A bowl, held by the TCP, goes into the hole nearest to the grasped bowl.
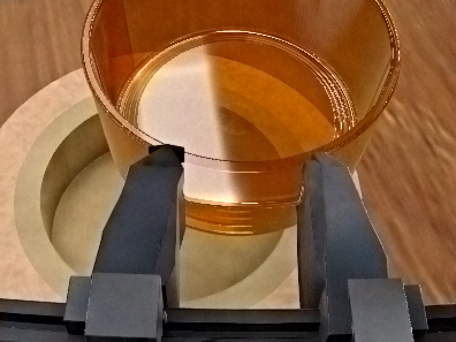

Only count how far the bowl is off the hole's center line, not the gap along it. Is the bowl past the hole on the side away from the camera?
Yes
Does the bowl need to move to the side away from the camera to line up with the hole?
No
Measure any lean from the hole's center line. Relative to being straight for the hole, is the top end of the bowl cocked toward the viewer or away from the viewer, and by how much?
Toward the viewer, 5°
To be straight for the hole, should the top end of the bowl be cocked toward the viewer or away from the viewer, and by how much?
Away from the viewer, 5°
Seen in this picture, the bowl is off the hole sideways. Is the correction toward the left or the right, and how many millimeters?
Toward the left, 22.2 mm
